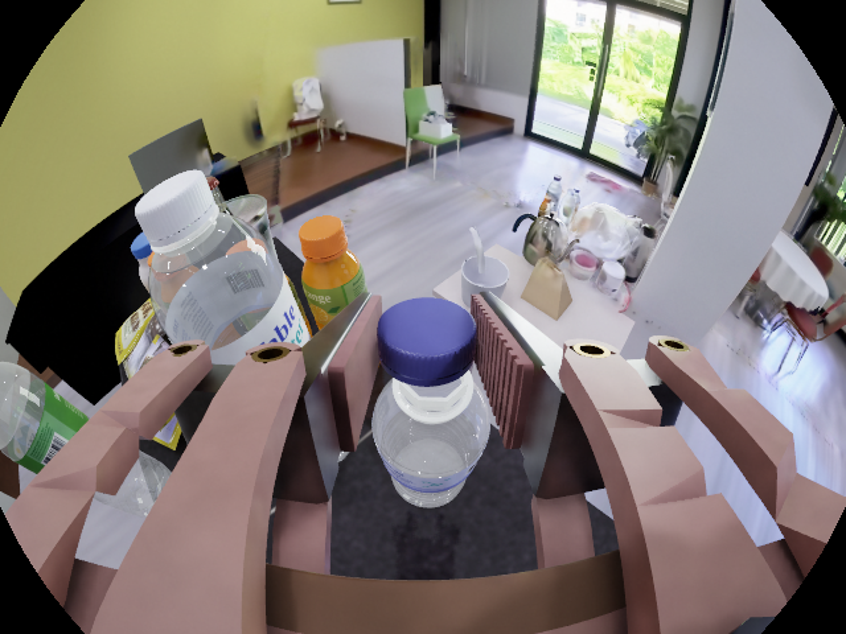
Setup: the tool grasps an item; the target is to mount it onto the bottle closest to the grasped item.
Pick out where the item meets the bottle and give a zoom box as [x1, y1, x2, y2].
[360, 300, 500, 440]
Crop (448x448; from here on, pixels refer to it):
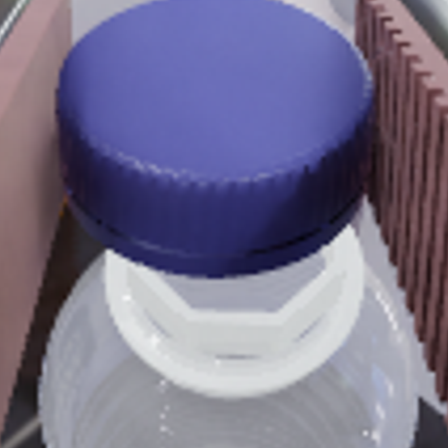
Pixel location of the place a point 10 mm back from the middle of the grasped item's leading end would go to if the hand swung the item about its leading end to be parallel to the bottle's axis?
(215, 105)
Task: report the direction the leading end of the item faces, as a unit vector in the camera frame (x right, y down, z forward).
[0.01, 0.81, 0.58]
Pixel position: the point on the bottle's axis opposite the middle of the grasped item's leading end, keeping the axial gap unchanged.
(239, 166)
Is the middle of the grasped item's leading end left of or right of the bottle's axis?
left
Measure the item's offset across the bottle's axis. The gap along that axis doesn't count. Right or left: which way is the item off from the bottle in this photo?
It's off to the left.
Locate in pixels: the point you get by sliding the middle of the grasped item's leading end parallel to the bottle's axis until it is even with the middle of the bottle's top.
(214, 224)
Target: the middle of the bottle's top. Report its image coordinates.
(236, 225)
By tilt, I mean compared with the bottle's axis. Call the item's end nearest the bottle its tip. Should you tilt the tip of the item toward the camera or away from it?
away
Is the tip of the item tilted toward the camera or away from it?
toward
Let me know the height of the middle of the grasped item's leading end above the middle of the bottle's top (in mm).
11.7
